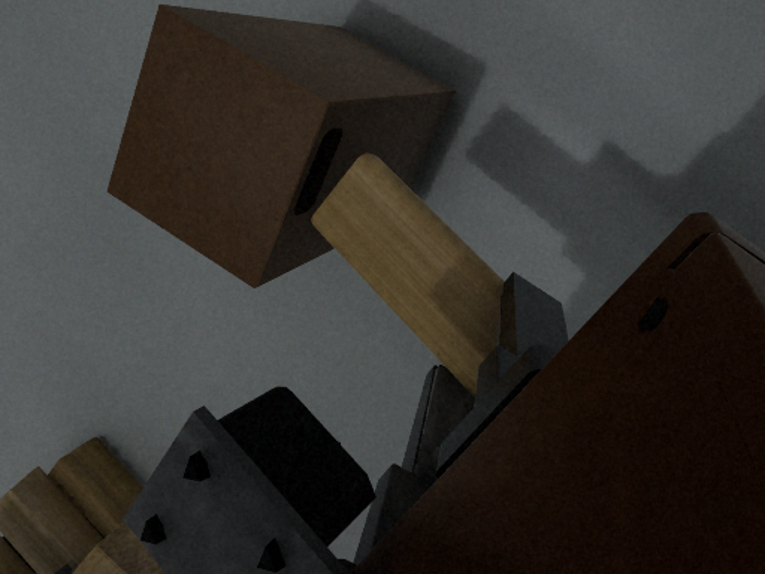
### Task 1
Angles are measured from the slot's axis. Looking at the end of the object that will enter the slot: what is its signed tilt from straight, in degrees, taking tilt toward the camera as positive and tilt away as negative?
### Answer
-5°
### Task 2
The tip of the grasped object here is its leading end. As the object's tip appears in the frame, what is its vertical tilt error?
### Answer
Tip tilted up
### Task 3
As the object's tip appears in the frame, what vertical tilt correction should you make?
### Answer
Tip tilted down
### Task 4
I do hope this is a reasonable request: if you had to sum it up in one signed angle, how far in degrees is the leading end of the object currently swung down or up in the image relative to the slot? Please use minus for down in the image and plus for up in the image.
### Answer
+13°
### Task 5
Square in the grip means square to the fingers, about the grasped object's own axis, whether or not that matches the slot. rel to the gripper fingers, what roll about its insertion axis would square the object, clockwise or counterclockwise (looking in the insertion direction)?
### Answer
counterclockwise
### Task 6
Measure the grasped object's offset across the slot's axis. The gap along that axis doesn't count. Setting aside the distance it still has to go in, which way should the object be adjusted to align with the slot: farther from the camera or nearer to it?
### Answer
Farther
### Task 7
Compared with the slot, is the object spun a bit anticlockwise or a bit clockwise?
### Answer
clockwise
